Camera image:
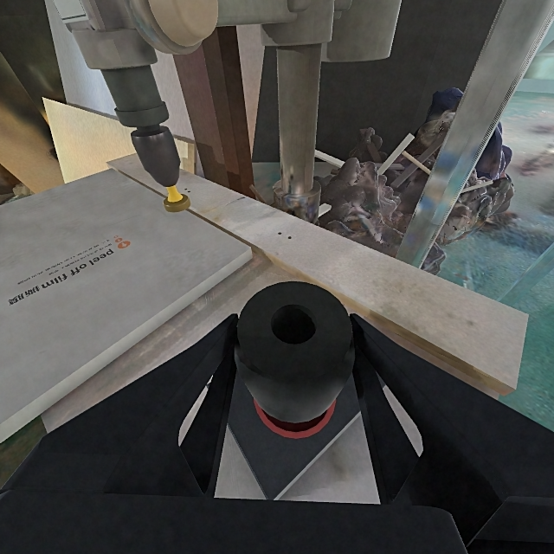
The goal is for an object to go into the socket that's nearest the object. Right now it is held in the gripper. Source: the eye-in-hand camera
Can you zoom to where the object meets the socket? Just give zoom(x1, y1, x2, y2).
zoom(190, 300, 410, 520)
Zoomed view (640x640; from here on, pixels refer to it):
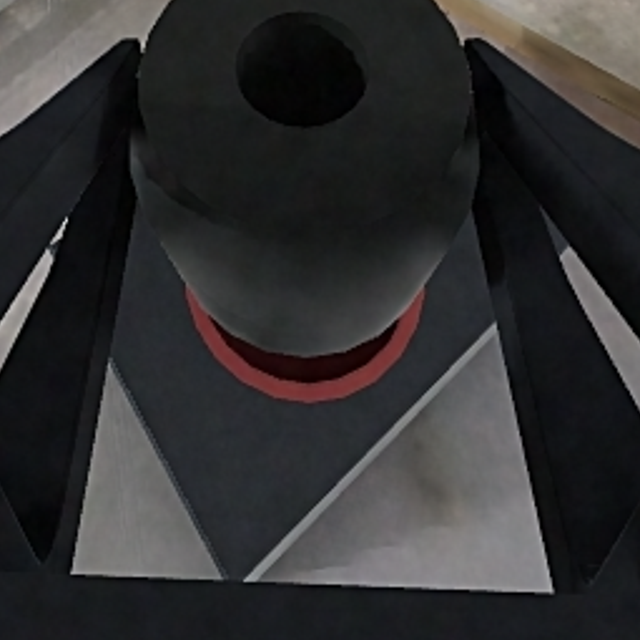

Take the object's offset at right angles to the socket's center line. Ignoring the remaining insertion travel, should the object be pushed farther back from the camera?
Yes.

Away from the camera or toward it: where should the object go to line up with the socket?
Away from it

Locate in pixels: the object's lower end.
[300, 205]

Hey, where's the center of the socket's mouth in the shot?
[303, 260]

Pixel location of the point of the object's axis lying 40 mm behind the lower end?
[301, 89]

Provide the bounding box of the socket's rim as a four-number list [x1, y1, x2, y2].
[198, 160, 409, 383]

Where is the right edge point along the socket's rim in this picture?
[410, 266]

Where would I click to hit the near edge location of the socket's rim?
[301, 383]

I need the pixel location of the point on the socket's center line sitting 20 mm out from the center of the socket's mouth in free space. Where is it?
[303, 229]

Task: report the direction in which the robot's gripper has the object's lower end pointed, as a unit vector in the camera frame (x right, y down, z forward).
[0.05, 0.69, 0.72]

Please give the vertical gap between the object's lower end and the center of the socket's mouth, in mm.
55.0 mm

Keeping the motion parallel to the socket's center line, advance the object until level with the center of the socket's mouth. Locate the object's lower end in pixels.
[299, 300]
